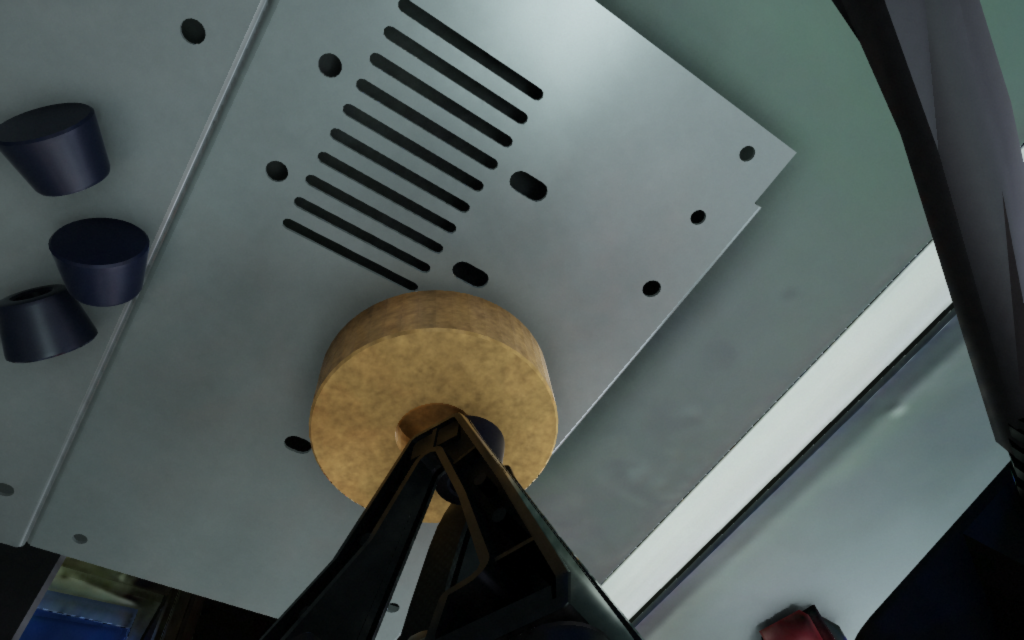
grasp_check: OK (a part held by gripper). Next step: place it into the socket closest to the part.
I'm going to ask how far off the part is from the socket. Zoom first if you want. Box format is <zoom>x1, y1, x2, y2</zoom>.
<zoom>380, 320, 590, 530</zoom>
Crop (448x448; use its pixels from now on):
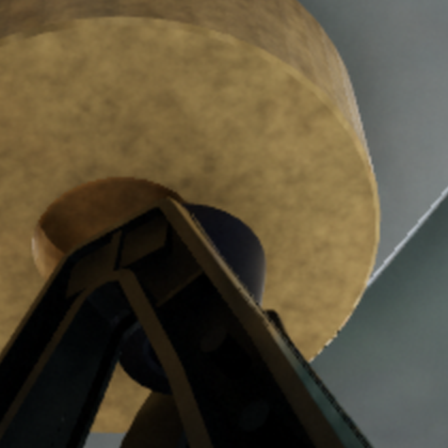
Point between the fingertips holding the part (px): (180, 294)
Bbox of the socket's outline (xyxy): [32, 177, 204, 311]
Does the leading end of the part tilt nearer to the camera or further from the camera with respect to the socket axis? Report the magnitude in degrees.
1 degree nearer
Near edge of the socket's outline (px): (116, 177)
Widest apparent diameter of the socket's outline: 173 px
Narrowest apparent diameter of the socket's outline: 133 px
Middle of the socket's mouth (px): (119, 246)
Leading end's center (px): (182, 266)
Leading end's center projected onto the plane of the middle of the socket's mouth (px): (179, 225)
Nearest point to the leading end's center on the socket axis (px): (119, 288)
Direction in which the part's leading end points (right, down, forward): [-0.08, -0.52, 0.85]
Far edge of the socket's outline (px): (122, 311)
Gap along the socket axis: 7.1 mm
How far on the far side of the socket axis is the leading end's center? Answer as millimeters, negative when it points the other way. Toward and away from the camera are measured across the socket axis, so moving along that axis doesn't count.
-2.7
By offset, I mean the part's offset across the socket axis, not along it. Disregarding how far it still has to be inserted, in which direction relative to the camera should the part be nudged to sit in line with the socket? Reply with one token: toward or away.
away
